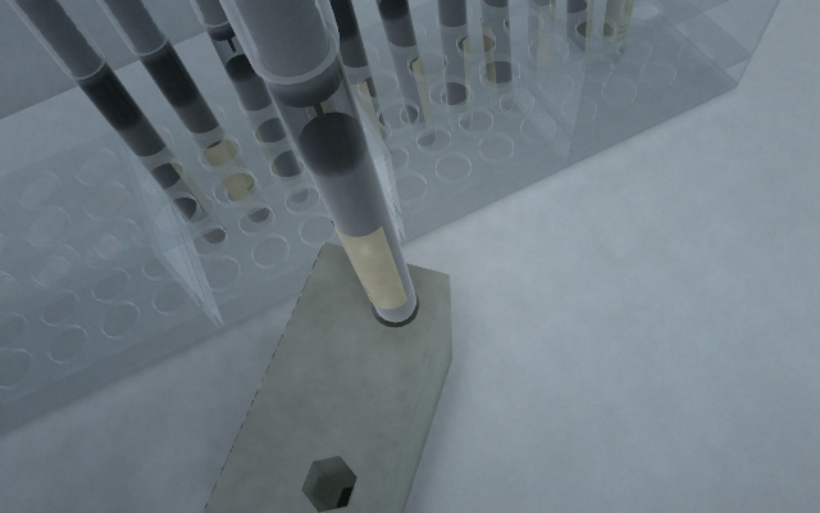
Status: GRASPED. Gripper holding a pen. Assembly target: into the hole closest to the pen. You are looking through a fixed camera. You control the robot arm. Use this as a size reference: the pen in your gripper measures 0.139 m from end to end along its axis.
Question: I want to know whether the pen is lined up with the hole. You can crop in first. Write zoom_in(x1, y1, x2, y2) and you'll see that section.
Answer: zoom_in(350, 200, 510, 360)
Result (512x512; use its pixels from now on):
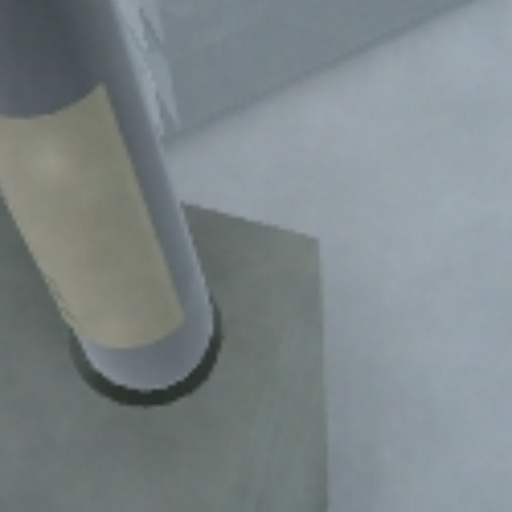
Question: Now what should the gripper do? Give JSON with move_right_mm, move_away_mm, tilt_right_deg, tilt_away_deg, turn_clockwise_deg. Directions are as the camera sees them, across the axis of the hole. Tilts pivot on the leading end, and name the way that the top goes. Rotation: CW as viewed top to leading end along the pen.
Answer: {"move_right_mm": -0.2, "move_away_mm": 1.9, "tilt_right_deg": 4, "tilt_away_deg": 1, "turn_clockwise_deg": 0}
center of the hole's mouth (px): (147, 333)
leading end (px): (151, 338)
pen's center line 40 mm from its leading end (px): (43, 68)
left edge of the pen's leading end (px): (91, 354)
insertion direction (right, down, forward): [0.07, 0.47, 0.88]
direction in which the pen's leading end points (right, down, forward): [0.13, 0.44, 0.89]
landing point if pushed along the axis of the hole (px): (155, 355)
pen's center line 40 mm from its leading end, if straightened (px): (86, 45)
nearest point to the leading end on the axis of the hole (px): (143, 316)
